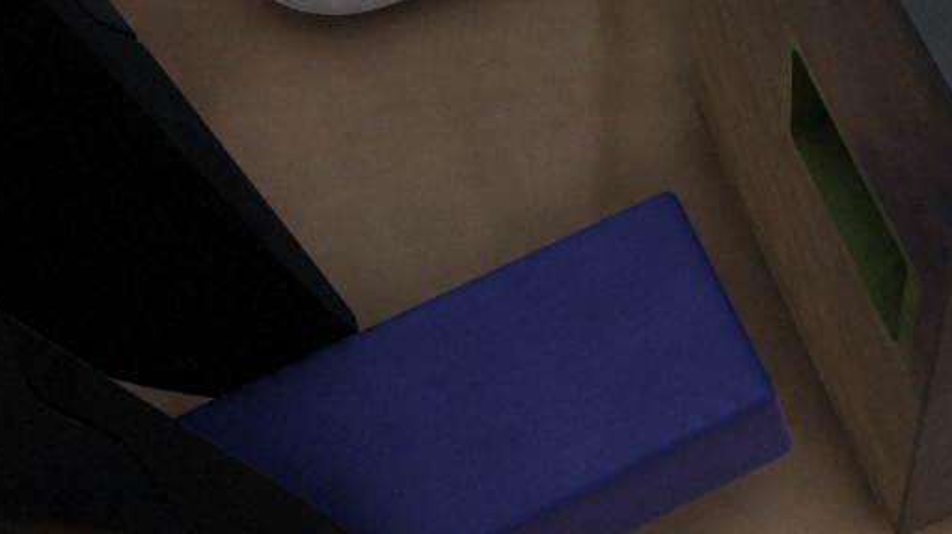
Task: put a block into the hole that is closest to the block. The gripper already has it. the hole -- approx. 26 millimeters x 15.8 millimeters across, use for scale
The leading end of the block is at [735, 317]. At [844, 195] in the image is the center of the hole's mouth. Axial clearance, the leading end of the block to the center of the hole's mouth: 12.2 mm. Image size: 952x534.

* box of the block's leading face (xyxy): [671, 181, 798, 452]
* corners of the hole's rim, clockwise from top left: [792, 43], [908, 267], [895, 346], [790, 134]
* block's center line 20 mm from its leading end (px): [544, 409]
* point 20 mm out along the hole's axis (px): [643, 266]
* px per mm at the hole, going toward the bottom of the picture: 10.5
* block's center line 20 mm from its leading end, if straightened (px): [536, 391]
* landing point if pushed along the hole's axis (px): [848, 275]
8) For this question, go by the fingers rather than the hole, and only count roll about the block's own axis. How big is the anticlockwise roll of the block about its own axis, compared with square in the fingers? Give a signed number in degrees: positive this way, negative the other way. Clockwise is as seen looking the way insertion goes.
-8.5
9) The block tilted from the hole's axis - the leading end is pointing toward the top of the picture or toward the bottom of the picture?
up
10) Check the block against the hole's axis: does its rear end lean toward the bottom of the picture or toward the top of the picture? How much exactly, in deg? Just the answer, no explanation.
5.6° down
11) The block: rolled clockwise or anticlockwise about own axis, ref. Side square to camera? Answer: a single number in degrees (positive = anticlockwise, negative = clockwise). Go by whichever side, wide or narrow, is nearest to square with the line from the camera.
27.4
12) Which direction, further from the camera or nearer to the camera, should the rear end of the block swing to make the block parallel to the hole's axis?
nearer
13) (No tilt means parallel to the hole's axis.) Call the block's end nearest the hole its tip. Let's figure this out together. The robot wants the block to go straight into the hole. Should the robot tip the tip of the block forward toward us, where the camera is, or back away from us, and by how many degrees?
Back away from us, 6.2 degrees.
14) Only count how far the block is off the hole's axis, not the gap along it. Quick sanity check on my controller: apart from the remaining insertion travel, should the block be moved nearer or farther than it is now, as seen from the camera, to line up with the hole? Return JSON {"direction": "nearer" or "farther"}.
{"direction": "nearer"}
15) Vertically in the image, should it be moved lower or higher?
Higher
